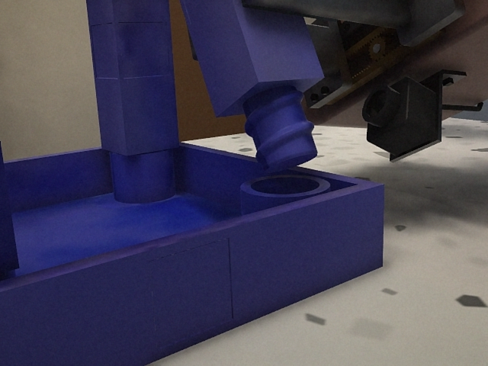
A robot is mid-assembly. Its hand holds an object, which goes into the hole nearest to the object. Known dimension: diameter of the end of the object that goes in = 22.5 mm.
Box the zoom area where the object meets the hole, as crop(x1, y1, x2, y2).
crop(150, 0, 410, 260)
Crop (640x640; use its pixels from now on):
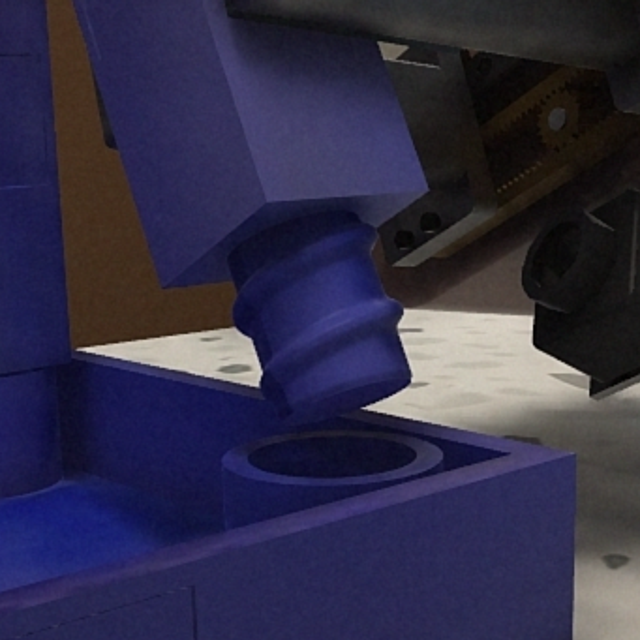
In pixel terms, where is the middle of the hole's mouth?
(331, 455)
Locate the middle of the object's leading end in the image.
(346, 402)
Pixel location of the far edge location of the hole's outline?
(331, 436)
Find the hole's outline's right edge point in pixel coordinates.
(417, 453)
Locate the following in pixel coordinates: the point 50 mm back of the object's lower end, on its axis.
(244, 91)
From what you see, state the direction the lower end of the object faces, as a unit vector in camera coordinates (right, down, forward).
[0.30, 0.94, -0.15]
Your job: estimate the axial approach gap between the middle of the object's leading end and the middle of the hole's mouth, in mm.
8 mm
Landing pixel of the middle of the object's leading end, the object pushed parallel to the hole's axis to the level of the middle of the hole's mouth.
(347, 459)
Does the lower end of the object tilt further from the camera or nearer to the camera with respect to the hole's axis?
nearer
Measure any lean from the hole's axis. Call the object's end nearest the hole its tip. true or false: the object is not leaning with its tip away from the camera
true
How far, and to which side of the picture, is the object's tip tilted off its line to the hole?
17° to the right
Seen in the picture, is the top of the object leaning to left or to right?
left
